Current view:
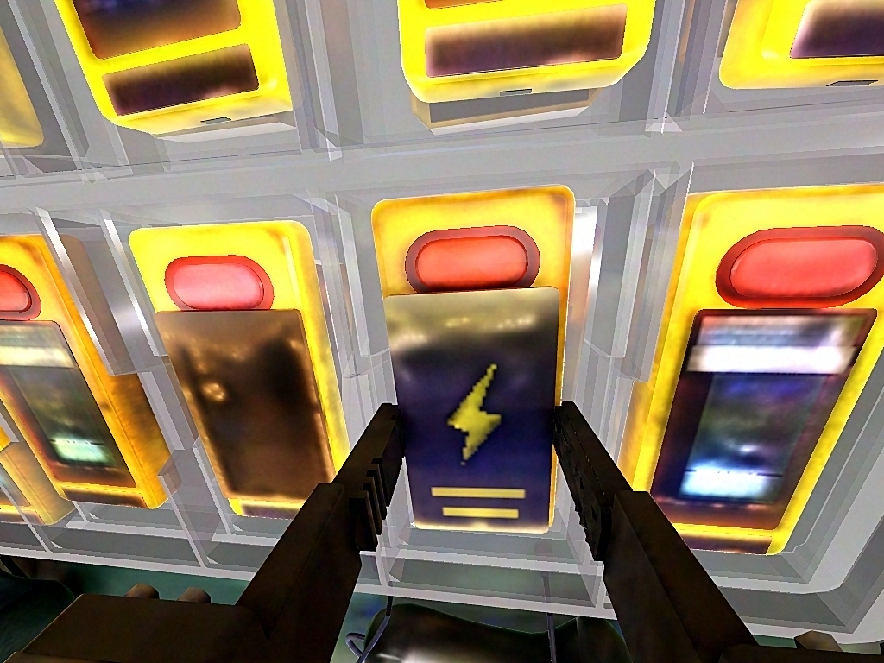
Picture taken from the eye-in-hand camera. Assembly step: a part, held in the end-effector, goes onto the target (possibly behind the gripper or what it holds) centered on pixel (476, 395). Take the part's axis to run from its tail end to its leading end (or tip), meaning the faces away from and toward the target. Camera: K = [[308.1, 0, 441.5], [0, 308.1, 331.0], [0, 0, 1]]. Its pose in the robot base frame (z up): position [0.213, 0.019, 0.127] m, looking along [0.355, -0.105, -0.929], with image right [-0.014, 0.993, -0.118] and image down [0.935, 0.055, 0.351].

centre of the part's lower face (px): (475, 425)
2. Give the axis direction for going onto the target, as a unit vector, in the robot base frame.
[0.00, 0.00, -1.00]
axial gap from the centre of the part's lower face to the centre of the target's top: 10.0 mm
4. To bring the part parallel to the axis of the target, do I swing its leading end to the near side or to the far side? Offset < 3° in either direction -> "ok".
ok
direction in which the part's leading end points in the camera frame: [0.10, -0.33, 0.94]
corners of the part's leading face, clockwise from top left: (384, 294), (558, 285), (547, 528), (416, 523)
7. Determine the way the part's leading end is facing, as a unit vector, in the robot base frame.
[0.02, -0.02, -1.00]
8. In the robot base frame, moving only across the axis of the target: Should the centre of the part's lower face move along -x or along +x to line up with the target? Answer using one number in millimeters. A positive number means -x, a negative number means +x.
4.6
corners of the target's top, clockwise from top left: (366, 201), (578, 183), (553, 533), (413, 524)
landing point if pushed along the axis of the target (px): (475, 406)
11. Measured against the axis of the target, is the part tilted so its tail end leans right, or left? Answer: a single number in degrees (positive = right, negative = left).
1
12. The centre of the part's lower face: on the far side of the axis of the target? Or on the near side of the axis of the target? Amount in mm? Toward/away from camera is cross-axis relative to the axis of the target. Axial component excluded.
4.6 mm to the far side
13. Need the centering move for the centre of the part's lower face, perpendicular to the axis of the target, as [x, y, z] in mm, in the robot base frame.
[-4.6, -0.1, 0.0]
